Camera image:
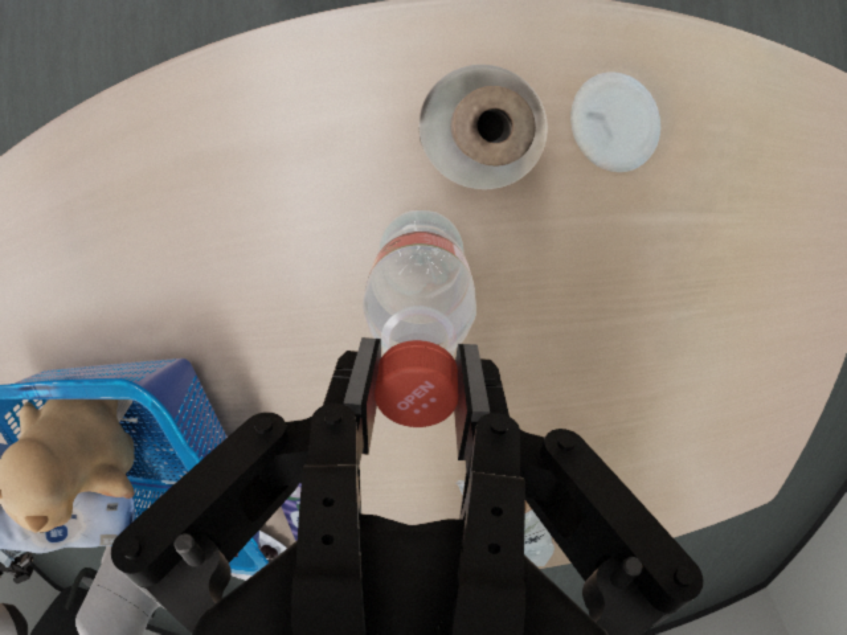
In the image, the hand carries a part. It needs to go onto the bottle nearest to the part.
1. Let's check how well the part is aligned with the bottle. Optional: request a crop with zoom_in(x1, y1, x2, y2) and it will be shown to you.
zoom_in(340, 270, 540, 470)
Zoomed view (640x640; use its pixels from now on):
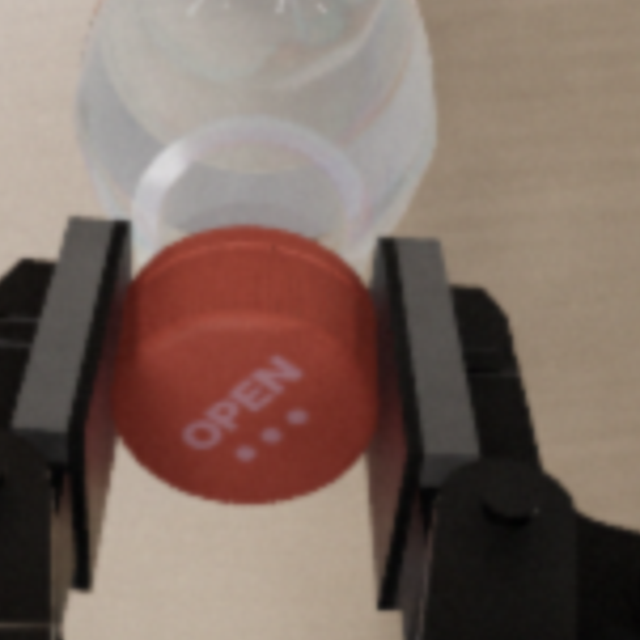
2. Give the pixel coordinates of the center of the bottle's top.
[252, 231]
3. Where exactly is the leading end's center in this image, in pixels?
[248, 328]
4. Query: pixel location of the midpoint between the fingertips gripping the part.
[248, 328]
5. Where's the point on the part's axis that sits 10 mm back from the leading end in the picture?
[245, 389]
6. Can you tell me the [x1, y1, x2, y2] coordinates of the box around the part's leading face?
[121, 224, 377, 420]
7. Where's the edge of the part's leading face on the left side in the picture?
[120, 323]
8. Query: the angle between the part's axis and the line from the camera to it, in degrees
40.2°
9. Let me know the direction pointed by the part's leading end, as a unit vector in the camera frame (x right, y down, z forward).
[0.02, -0.53, 0.85]
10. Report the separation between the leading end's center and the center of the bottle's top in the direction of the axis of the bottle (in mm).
25.4 mm
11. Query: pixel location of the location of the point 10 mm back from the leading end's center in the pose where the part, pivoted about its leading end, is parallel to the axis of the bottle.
[247, 381]
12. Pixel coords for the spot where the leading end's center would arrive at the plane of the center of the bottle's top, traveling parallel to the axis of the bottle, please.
[251, 218]
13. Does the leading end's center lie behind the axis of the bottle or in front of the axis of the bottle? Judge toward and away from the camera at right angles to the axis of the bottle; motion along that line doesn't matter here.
in front
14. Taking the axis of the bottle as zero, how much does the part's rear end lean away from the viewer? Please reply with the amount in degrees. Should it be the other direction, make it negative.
5.9
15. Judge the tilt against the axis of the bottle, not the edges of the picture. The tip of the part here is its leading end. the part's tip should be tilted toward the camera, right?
no
